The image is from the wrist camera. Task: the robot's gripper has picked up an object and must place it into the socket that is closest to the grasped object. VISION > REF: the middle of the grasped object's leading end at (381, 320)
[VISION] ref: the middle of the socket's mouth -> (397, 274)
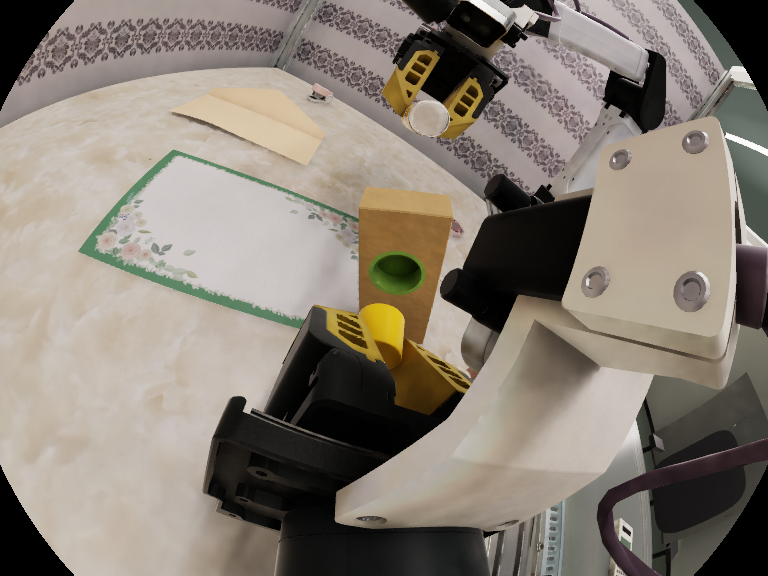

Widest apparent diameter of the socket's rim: 49 px
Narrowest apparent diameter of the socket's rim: 37 px
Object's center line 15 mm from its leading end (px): (378, 341)
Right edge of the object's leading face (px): (404, 323)
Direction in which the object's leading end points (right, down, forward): [0.10, -0.64, 0.77]
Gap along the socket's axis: 35.7 mm
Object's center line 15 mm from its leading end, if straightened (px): (378, 342)
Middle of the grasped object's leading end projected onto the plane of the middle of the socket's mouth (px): (387, 276)
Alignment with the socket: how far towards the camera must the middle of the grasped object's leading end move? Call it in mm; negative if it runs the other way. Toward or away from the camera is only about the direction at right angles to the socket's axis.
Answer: 3.1
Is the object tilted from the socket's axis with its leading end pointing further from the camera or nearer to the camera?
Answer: Further
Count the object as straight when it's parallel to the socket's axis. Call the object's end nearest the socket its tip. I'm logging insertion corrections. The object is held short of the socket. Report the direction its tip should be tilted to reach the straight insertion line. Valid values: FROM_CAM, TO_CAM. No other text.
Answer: TO_CAM
